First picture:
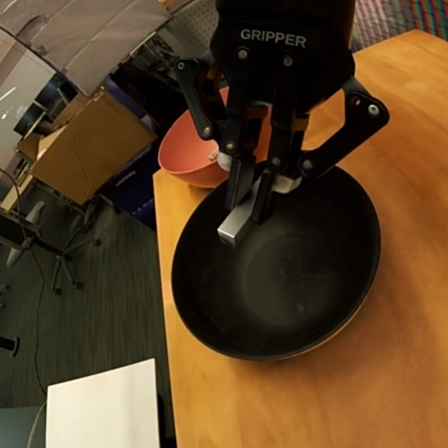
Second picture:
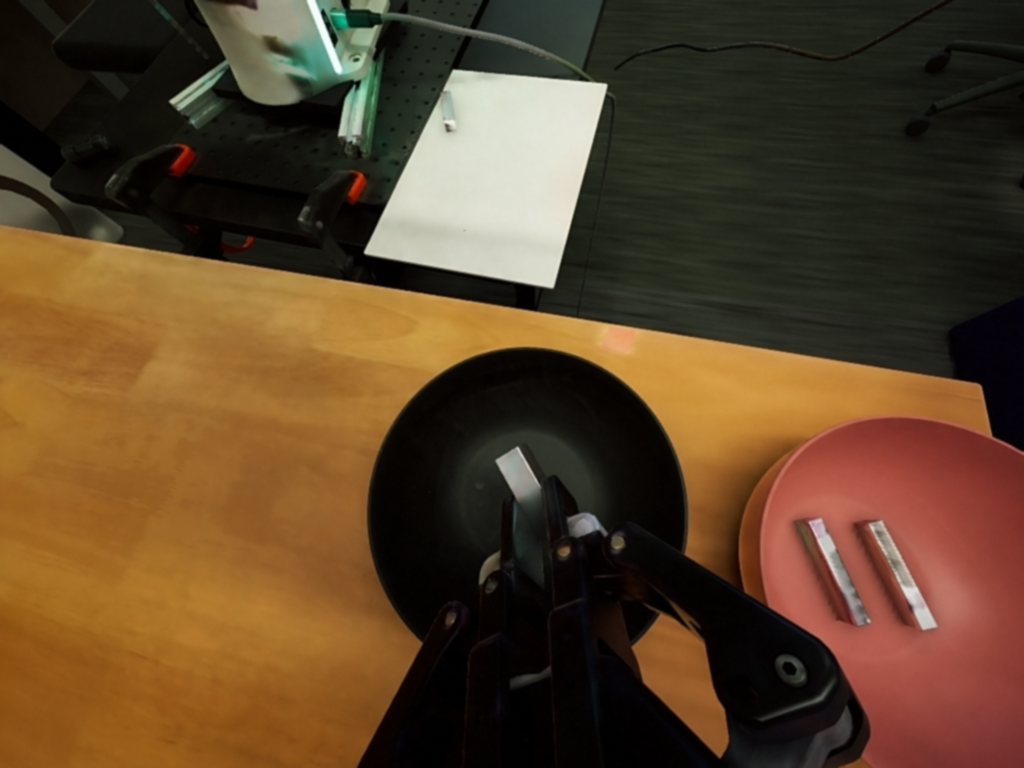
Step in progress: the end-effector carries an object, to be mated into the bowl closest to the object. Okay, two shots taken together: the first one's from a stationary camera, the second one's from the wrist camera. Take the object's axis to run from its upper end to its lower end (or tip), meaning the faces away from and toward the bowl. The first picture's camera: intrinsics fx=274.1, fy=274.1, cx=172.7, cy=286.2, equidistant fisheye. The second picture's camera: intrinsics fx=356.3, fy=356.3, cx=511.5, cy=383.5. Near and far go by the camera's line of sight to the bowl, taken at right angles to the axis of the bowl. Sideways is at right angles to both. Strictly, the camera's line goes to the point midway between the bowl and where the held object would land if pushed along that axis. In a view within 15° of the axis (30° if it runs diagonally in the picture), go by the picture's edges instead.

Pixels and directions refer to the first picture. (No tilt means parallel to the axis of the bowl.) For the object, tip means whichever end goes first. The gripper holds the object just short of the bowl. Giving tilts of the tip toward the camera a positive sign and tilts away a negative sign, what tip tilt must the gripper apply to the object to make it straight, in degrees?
+11°
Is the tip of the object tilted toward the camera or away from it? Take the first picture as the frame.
away
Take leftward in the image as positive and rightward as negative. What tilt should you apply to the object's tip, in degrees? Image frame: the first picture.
-19°
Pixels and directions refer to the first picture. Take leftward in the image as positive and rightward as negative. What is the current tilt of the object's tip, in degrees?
19°
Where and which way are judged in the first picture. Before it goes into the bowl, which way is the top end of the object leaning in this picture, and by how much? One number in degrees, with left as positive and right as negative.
-19°
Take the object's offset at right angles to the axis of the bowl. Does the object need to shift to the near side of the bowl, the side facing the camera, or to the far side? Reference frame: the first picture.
near
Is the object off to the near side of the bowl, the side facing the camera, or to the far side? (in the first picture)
far
